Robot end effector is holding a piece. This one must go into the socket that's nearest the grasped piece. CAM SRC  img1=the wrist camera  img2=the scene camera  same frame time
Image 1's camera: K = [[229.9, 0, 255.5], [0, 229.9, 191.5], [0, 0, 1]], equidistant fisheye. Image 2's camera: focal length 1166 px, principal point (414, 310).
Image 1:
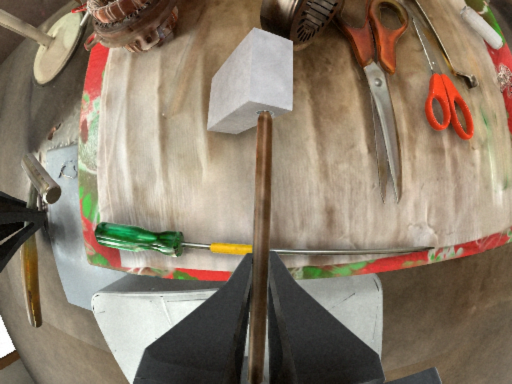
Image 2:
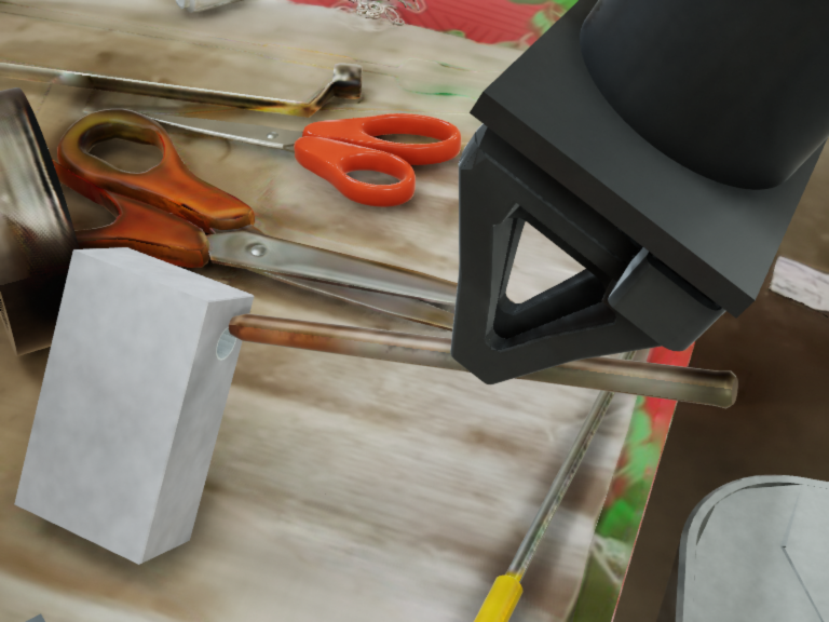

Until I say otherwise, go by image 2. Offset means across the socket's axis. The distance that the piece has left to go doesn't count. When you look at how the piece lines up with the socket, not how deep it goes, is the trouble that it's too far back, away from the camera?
No
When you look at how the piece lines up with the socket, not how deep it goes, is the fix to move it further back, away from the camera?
Yes
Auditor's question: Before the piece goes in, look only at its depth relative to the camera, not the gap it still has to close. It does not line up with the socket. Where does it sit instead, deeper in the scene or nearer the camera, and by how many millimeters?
Nearer the camera, 5.2 mm
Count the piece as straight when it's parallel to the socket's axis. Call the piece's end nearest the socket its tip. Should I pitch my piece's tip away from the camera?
No.
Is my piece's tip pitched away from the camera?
Yes.
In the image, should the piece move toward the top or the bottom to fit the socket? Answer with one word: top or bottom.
bottom
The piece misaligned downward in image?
No
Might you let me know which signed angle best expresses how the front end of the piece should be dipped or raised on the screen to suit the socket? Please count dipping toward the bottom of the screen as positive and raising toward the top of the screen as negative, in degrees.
-11°
